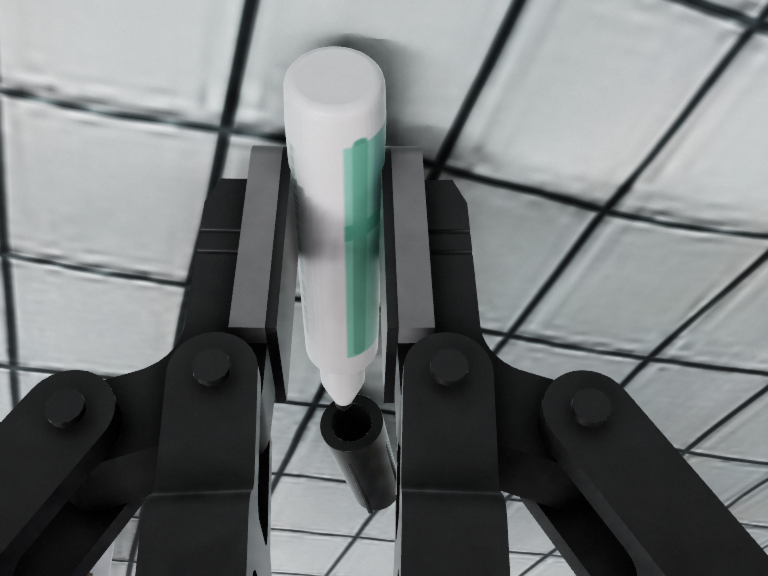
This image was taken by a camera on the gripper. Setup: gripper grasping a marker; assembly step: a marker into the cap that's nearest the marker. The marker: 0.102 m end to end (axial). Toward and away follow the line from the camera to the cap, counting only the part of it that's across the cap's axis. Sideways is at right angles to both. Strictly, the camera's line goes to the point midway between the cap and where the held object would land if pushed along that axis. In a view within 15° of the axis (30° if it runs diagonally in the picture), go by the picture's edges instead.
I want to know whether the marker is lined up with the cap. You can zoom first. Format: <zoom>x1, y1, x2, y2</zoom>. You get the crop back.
<zoom>270, 330, 400, 460</zoom>
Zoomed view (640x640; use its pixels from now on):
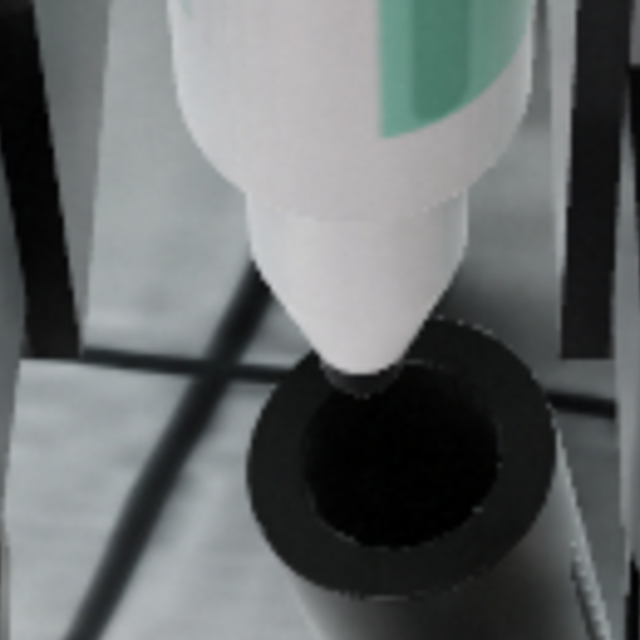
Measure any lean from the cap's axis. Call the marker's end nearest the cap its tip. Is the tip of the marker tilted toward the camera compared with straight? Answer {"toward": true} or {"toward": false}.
{"toward": false}
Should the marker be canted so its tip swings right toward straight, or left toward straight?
Right
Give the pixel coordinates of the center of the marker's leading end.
[362, 359]
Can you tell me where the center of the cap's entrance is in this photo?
[399, 453]
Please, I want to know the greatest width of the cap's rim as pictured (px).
204 px
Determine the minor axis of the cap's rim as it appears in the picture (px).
179 px
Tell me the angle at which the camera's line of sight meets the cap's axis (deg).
29°
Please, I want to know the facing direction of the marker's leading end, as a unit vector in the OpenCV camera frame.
[-0.02, 0.56, 0.82]
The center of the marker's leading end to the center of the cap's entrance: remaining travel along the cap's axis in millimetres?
9.9 mm
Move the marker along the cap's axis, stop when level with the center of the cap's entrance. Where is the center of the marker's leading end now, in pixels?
[398, 451]
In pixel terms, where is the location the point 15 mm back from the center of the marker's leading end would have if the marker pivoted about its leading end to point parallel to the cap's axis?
[302, 205]
